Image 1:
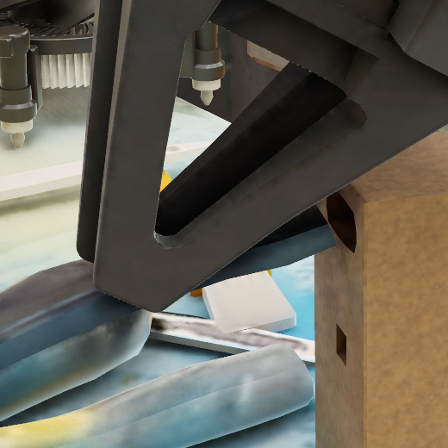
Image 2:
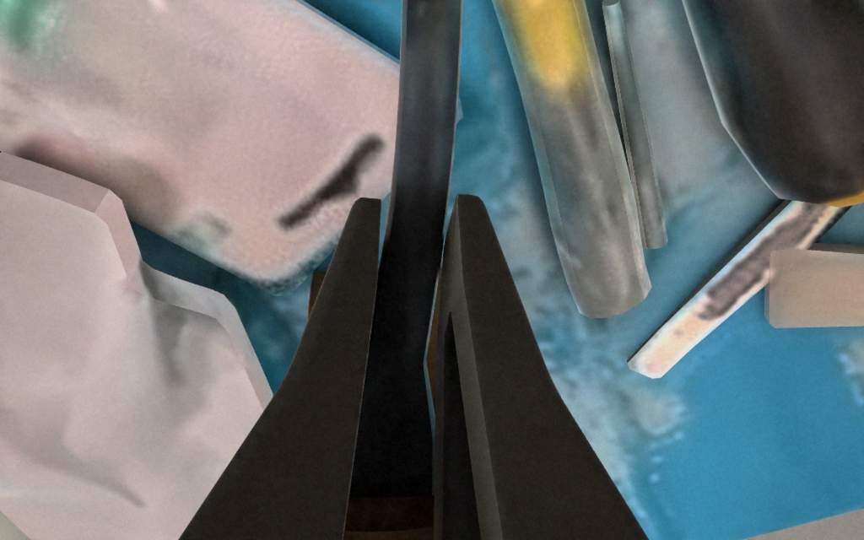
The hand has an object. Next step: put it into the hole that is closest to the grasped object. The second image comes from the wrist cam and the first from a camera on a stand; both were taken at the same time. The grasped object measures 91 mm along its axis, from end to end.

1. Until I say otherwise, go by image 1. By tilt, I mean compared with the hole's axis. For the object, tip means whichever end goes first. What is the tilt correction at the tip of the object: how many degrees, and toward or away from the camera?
13° away from the camera
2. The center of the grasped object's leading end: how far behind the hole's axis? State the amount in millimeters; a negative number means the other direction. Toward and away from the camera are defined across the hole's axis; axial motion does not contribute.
0
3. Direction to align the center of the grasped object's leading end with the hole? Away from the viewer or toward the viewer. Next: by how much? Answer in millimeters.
0 mm
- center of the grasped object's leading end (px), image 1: [325, 220]
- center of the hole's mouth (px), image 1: [341, 217]
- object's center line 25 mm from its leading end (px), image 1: [209, 269]
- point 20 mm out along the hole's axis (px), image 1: [244, 229]
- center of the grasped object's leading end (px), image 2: [381, 490]
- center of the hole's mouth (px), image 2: [385, 506]
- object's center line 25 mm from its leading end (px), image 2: [392, 333]
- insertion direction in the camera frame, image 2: [-0.01, 0.85, 0.53]
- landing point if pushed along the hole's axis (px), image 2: [382, 506]
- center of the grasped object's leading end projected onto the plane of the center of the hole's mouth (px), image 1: [341, 219]
